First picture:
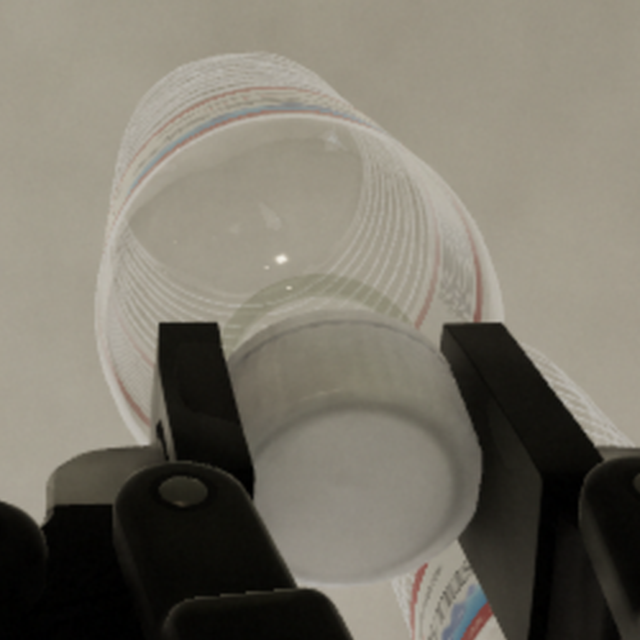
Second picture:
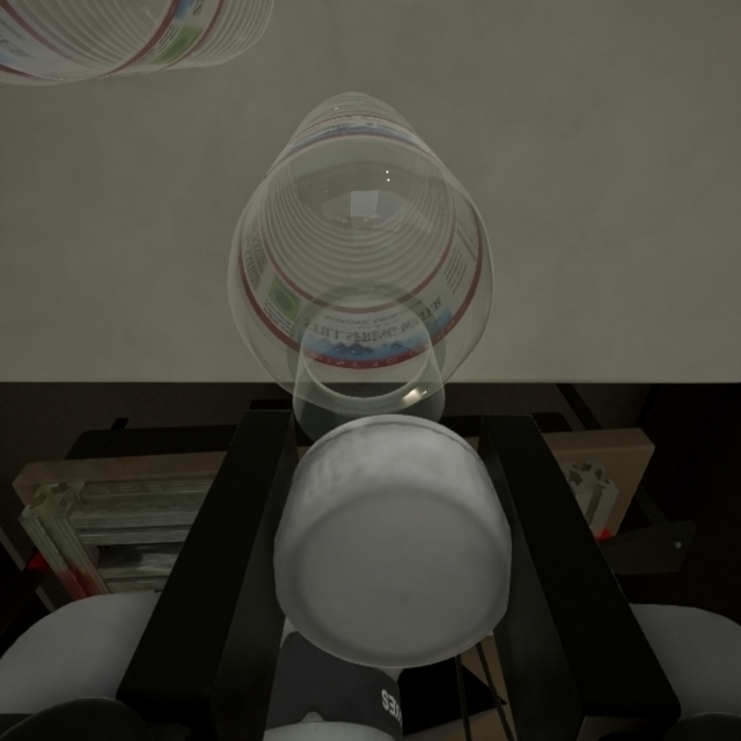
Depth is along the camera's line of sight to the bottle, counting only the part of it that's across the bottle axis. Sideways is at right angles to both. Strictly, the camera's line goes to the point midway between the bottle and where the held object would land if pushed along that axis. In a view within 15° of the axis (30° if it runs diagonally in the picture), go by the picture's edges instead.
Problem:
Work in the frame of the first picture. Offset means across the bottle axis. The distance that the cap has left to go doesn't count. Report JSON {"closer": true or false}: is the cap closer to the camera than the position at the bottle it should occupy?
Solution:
{"closer": true}
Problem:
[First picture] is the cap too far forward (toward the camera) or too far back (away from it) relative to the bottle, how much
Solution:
too far forward, 6 mm
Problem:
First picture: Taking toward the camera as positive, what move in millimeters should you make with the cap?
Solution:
-6 mm
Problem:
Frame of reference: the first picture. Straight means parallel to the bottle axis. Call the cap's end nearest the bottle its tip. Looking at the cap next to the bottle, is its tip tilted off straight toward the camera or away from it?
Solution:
Its tip is tilted off toward the camera.
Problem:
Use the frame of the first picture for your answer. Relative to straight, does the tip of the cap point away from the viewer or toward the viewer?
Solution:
toward
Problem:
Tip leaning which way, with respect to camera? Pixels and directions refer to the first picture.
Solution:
Toward the camera.
